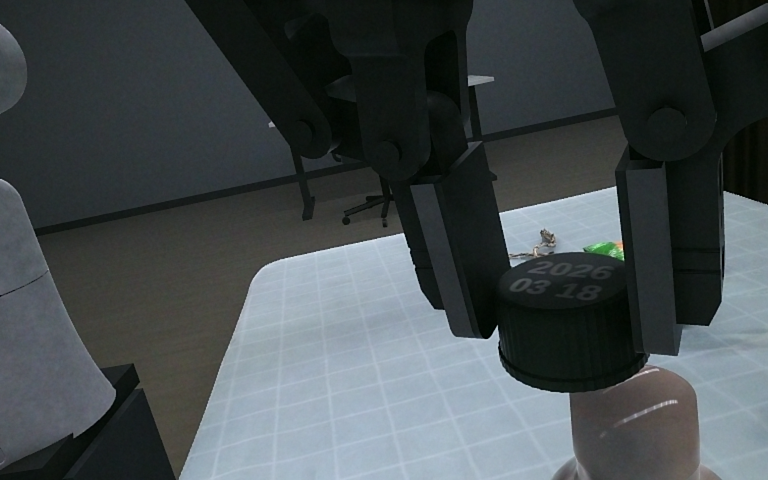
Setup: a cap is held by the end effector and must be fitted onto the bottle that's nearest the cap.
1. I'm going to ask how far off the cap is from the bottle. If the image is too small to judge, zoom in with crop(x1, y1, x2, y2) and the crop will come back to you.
crop(398, 110, 768, 480)
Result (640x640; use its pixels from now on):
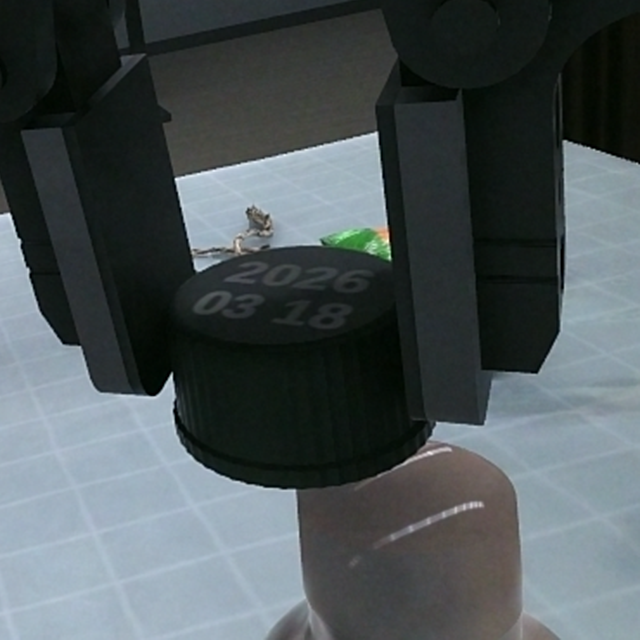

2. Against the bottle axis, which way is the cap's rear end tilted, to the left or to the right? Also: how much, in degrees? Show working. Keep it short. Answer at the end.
Leading end at (301, 414)
10 mm back along its center line: (291, 342)
If it were straight, that would be at (292, 340)
The difference has a component of 1.4 px to the left
At about 8.74 px/mm, that's 1.4 / 8.74 = 0.2 mm
Its rear end leans asin(0.2 / 10) = 1° that way, so its leading end points to the right
Answer: 1 degree left

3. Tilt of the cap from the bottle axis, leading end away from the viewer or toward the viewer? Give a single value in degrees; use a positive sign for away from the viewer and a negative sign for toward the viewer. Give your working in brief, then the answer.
If it were straight, the cap would be seen about 60° from end-on
It's seen about 57° from end-on
Its rear end leans 60 - 57 = 3° toward the viewer, so its leading end points away from the viewer
Answer: +3

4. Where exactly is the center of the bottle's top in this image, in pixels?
(401, 490)

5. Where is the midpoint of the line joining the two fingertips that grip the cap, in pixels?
(286, 319)

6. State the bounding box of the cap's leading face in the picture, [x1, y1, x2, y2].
[176, 351, 437, 491]

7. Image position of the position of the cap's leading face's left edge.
(176, 419)

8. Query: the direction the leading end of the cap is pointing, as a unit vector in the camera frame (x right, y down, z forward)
[0.22, 0.91, 0.34]

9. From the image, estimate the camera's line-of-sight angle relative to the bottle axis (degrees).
56

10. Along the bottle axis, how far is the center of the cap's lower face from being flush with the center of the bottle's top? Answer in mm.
11.0 mm

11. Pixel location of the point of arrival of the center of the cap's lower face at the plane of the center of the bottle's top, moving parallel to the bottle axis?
(310, 491)

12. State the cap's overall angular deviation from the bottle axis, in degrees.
3
